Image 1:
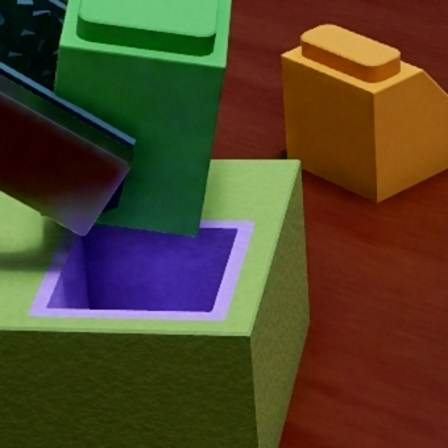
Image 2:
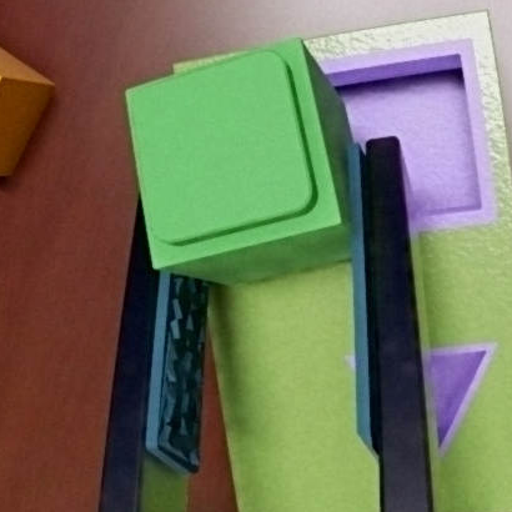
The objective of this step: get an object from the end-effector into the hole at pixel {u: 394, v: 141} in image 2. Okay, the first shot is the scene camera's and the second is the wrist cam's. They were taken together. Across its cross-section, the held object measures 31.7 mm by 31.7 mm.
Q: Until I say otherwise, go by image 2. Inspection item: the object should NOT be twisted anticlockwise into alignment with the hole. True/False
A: True
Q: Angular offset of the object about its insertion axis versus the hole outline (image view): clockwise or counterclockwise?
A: counterclockwise
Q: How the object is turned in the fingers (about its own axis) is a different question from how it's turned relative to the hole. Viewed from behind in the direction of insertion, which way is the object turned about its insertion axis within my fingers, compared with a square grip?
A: Anticlockwise
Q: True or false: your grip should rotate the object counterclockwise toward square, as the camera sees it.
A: False
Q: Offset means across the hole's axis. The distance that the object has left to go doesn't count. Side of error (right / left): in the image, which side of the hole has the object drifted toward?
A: Left
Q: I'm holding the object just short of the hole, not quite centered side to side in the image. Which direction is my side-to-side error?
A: Leftward.
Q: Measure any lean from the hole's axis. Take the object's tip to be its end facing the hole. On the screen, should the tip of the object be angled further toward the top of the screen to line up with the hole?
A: Yes
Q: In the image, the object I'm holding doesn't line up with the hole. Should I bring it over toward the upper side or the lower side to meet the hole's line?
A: upper
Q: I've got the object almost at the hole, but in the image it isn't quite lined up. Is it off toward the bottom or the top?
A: bottom
